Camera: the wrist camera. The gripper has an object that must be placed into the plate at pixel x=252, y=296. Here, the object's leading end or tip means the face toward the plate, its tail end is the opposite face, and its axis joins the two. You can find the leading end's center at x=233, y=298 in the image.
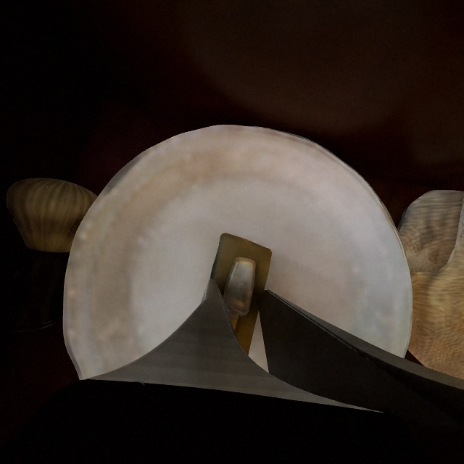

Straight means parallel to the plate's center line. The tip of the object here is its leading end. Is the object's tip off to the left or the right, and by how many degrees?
The left, 5°

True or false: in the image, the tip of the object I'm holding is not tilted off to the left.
False

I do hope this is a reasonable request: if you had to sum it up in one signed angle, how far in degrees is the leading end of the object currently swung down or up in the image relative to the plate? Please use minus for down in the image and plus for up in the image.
+10°

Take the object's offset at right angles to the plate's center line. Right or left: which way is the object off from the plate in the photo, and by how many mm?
Left, 17 mm

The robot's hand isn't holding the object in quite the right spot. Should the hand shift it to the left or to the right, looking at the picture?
It should shift it to the right.

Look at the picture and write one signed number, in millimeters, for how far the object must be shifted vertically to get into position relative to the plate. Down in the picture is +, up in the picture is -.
+5 mm

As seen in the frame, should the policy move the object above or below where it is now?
Below
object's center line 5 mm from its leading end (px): x=235, y=301
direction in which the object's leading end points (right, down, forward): [-0.18, -0.06, 0.98]
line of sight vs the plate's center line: 16°
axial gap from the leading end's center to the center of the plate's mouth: 26 mm
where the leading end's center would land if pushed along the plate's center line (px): x=229, y=290
